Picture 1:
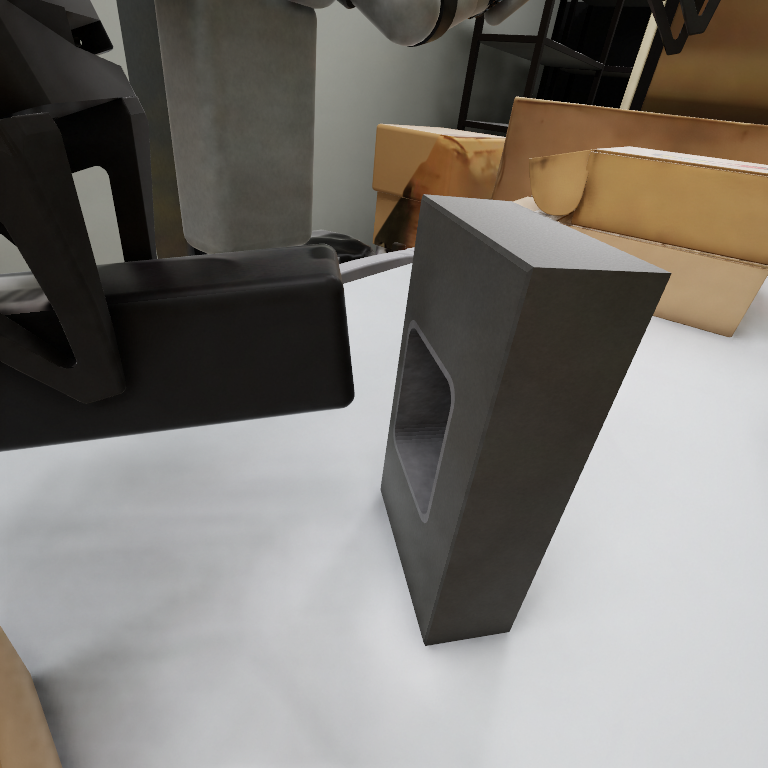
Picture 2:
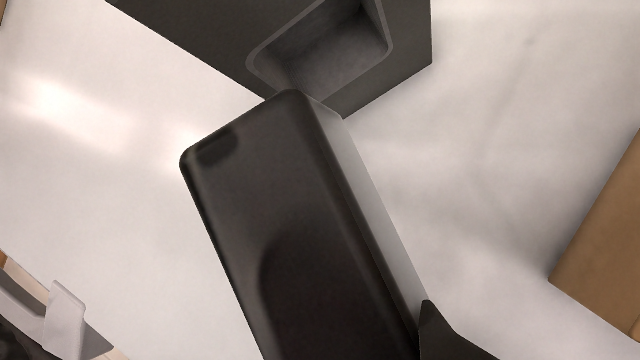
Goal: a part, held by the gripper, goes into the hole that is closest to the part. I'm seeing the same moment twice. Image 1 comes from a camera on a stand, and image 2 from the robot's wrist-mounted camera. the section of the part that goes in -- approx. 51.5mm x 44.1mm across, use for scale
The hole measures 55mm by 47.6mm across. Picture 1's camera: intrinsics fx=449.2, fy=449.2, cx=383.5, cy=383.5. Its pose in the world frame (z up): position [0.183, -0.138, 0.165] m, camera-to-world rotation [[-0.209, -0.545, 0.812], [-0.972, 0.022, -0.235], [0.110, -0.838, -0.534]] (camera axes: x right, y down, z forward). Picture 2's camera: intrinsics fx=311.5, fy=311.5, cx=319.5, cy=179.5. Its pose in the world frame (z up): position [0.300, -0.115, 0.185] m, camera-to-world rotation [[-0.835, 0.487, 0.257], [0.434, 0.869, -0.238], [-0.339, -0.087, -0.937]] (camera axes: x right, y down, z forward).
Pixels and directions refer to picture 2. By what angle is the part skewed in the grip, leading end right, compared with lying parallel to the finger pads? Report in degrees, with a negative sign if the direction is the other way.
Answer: -1

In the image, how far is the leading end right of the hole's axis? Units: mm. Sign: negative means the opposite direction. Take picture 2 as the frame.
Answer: -33.3

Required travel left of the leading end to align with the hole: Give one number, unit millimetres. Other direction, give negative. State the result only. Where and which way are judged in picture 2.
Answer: -33.3

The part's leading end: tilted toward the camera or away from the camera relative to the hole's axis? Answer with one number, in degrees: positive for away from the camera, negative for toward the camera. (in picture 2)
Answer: -10

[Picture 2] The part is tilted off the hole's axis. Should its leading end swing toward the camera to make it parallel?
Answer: No

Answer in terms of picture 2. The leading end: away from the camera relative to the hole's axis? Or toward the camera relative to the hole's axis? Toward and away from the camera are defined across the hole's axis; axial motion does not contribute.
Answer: Toward

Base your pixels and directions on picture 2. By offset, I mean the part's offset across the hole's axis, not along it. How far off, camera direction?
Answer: 17.9 mm too close to the camera.
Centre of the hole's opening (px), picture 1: (417, 419)
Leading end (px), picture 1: (345, 323)
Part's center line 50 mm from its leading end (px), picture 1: (208, 338)
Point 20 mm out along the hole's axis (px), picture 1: (363, 421)
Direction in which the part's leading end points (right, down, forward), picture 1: [0.99, -0.12, 0.10]
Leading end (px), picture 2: (265, 128)
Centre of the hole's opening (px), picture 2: (329, 56)
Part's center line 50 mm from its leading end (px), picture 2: (329, 262)
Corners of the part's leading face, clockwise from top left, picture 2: (171, 154), (288, 79), (334, 109), (253, 156)
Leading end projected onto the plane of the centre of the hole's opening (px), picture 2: (240, 74)
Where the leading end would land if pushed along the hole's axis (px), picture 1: (406, 323)
